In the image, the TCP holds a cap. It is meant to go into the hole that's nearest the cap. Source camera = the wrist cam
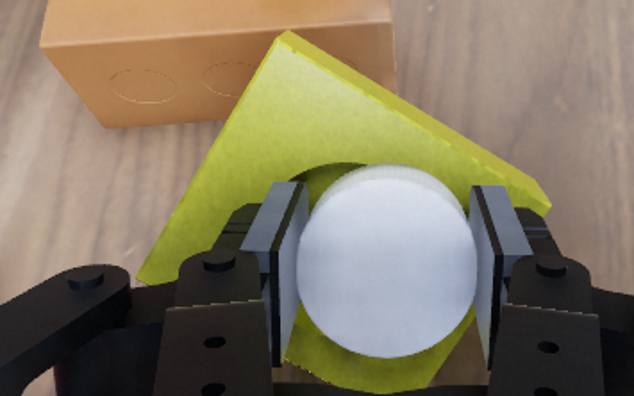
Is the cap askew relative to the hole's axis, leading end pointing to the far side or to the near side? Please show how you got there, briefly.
Leading end at [387, 244]
10 mm back along its center line: [387, 257]
If it were straight, that would be at [388, 262]
The difference has a component of 4.6 px to the near side
At about 4.49 px/mm, that's 4.6 / 4.49 = 1.0 mm
Its rear end leans asin(1.0 / 10) = 6° that way, so its leading end points to the far side
So: far side
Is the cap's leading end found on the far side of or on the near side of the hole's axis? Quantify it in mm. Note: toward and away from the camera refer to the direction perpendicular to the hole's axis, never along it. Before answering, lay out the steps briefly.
Leading end at [387, 244], hole at [346, 252]
Gap along the axis ≈ 4.0 mm
Pushed straight in, it lands at [387, 237]
Its miss has a component of 17.2 px to the near side
Scale that way ≈ 4.13 px/mm
Offset = 17.2 / 4.13 = 4.2 mm
So: near side, 4.2 mm
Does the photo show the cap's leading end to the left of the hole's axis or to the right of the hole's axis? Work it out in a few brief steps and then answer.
Leading end at [387, 244], hole at [346, 252]
Gap along the axis ≈ 4.0 mm
Pushed straight in, it lands at [387, 237]
Its miss has a component of 40.6 px right
Scale that way ≈ 4.4 px/mm
Offset = 40.6 / 4.4 = 9.2 mm
So: right
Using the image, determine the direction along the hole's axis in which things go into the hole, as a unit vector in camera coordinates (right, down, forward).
[-0.03, -0.21, 0.98]
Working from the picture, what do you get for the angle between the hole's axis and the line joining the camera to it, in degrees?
23°
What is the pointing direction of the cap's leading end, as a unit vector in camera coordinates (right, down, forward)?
[-0.02, -0.11, 0.99]
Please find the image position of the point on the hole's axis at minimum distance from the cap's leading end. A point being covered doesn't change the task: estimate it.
[345, 259]
